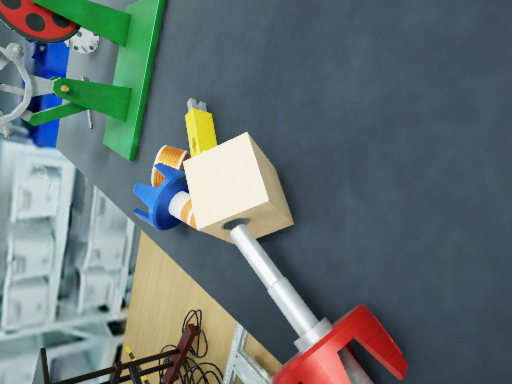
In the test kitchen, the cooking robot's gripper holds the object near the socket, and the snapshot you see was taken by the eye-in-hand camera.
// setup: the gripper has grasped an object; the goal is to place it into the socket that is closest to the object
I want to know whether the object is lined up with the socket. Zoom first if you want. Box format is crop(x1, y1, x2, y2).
crop(190, 210, 290, 310)
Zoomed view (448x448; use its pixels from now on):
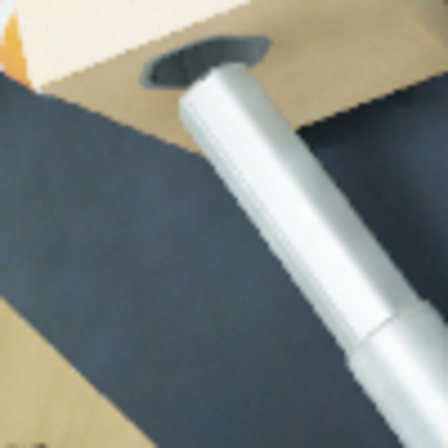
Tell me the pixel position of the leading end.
(208, 85)
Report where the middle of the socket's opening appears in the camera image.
(205, 62)
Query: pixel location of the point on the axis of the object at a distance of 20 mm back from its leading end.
(299, 210)
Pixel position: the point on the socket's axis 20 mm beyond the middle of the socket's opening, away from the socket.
(243, 209)
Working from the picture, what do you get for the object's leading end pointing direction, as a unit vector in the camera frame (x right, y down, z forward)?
[-0.58, -0.71, 0.40]
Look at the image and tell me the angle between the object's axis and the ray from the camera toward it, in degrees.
70
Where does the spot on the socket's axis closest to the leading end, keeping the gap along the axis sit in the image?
(213, 93)
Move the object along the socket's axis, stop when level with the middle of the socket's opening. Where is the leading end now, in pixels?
(200, 54)
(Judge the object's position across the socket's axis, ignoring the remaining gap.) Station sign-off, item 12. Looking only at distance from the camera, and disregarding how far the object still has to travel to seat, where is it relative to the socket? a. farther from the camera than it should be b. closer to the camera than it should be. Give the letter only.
b
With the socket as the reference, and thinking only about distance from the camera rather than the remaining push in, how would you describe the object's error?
Closer to the camera than the target
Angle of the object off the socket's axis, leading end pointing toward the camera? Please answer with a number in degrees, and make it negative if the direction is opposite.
-3
